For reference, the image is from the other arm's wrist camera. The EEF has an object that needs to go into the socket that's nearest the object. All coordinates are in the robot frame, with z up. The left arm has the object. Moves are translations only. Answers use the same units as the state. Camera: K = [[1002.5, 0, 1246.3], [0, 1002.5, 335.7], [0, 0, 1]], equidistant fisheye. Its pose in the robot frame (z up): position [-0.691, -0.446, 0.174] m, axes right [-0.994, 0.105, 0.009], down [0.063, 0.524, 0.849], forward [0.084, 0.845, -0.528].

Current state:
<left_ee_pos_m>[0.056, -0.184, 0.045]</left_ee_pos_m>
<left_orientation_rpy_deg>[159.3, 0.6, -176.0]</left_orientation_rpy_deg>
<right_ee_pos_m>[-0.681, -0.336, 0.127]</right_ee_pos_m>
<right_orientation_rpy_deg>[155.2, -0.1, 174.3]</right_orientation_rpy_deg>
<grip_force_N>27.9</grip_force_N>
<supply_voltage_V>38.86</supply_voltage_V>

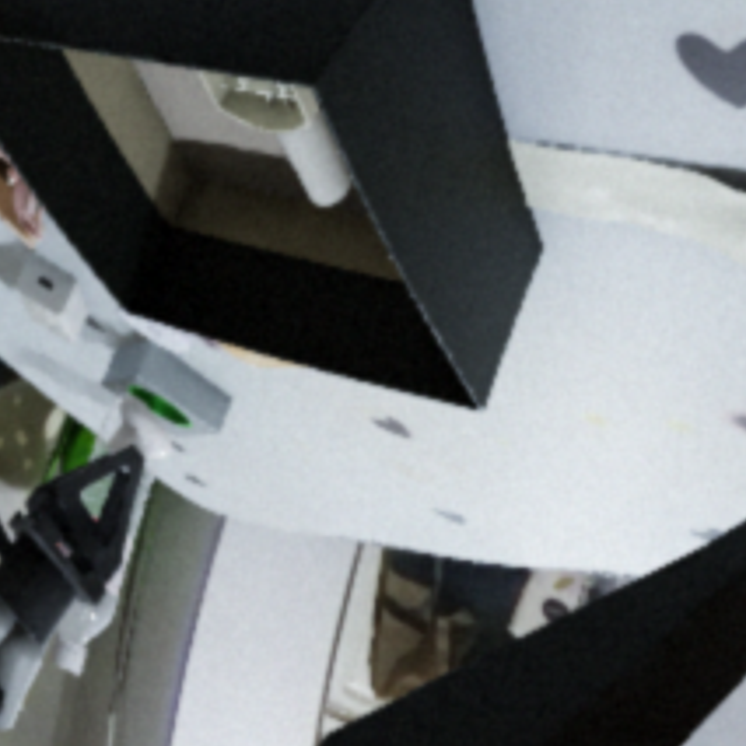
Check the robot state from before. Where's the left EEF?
[0.056, -0.184, 0.045]
